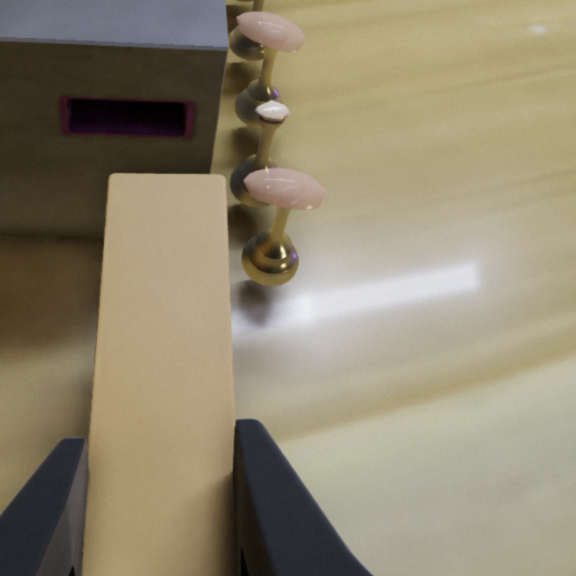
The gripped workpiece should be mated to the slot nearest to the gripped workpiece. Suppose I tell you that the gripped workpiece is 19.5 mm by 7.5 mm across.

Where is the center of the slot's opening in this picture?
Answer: x=127, y=117

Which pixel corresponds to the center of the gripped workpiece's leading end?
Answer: x=167, y=186

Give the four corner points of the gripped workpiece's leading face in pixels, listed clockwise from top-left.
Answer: x=108, y=171, x=226, y=172, x=223, y=200, x=110, y=199

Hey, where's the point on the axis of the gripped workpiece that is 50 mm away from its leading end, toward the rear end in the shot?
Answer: x=161, y=481

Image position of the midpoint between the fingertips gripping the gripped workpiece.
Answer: x=161, y=463

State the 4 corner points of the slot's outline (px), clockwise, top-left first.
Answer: x=66, y=98, x=188, y=103, x=185, y=136, x=68, y=132

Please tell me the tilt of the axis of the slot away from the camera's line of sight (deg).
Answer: 47°

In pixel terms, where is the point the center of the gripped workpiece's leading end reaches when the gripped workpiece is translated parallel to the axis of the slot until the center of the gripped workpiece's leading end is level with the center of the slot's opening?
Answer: x=167, y=134

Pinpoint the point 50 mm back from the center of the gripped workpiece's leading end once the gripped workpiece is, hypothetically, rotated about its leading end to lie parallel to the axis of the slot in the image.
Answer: x=168, y=483

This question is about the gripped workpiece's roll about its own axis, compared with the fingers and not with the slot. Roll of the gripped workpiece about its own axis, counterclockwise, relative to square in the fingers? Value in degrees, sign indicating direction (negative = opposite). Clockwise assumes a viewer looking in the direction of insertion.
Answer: -1

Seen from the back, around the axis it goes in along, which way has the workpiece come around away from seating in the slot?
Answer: Counterclockwise

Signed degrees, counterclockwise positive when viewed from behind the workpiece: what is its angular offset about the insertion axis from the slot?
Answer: +3

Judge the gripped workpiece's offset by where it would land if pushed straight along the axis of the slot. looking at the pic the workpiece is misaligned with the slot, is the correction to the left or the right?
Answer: to the left

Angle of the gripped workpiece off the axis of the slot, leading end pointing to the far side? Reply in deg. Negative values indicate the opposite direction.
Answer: +1

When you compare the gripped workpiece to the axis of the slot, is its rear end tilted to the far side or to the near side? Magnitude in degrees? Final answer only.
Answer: Near side, 1°

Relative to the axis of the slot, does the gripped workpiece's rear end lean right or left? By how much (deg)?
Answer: Left, 1°

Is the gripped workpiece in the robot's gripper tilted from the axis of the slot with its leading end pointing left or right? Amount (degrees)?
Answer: Right, 1°

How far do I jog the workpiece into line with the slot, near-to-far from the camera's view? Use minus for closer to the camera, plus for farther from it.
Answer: -4 mm

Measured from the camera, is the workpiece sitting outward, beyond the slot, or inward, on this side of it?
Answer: Outward
